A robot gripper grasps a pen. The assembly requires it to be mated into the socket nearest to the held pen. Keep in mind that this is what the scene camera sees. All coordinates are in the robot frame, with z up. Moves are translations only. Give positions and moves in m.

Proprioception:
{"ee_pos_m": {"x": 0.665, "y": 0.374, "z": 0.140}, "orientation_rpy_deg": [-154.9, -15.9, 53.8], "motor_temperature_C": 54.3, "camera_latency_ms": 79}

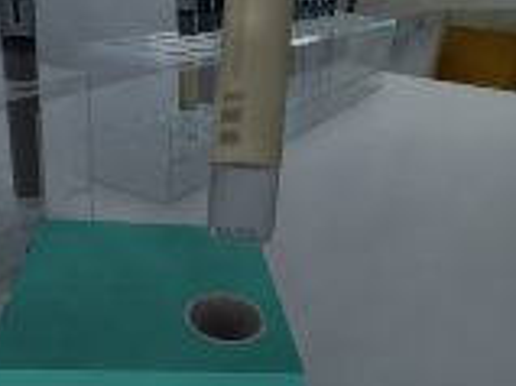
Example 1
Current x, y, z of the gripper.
{"x": 0.665, "y": 0.374, "z": 0.140}
